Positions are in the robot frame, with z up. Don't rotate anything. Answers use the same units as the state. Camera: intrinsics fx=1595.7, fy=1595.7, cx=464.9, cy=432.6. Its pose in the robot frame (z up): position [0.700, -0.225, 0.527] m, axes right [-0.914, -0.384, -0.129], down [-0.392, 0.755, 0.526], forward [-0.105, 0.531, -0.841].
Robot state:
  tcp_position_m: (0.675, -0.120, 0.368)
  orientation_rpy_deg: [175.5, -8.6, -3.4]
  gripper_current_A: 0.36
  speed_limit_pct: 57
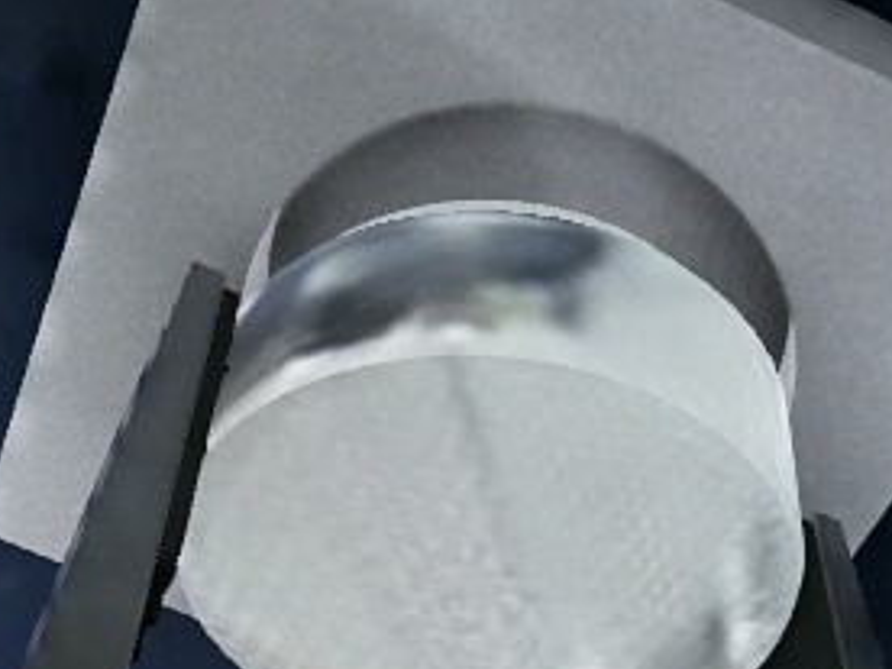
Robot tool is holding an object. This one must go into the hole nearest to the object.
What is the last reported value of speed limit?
57%
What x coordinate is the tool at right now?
0.675 m
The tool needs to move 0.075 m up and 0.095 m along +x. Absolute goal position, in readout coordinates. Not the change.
(0.770, -0.120, 0.443)
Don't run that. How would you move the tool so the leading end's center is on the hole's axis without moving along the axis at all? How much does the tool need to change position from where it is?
(-0.001, 0.000, 0.000)
